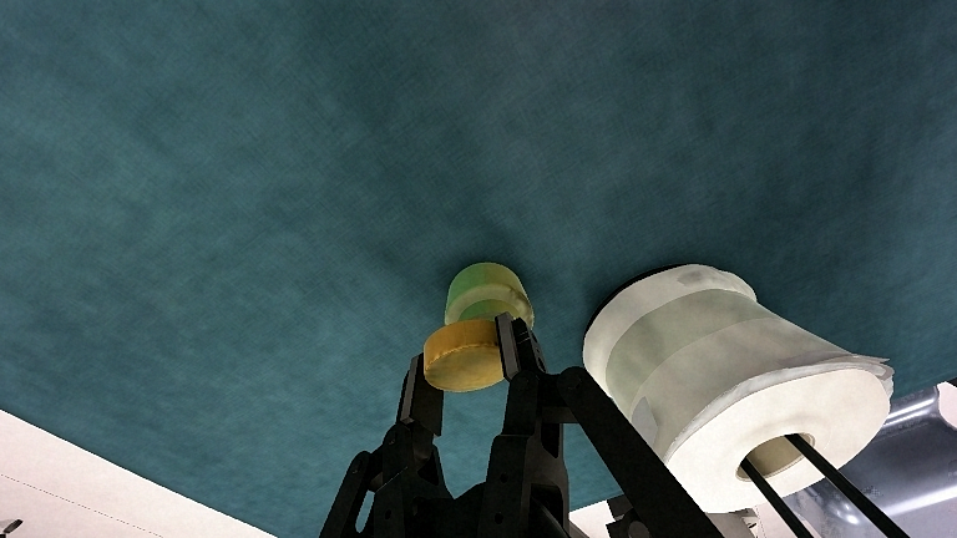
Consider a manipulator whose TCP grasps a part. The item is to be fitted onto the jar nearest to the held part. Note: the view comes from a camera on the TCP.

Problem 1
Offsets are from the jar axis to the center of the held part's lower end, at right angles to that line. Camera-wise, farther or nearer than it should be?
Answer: Nearer
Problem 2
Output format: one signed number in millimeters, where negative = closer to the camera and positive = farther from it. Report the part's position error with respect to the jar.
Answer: -8
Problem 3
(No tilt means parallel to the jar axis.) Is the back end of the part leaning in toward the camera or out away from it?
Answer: away
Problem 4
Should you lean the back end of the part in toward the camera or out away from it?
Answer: toward
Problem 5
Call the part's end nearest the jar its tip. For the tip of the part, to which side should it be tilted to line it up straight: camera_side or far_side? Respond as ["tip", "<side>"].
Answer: ["tip", "far_side"]
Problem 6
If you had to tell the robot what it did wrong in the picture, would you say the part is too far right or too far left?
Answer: I'd say it's too far left.
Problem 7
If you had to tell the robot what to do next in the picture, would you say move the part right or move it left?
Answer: I'd say move it right.
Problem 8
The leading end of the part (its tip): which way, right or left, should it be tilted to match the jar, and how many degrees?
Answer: Right, 6°
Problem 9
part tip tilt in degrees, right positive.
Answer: -6
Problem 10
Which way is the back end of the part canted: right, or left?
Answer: It's canted right.
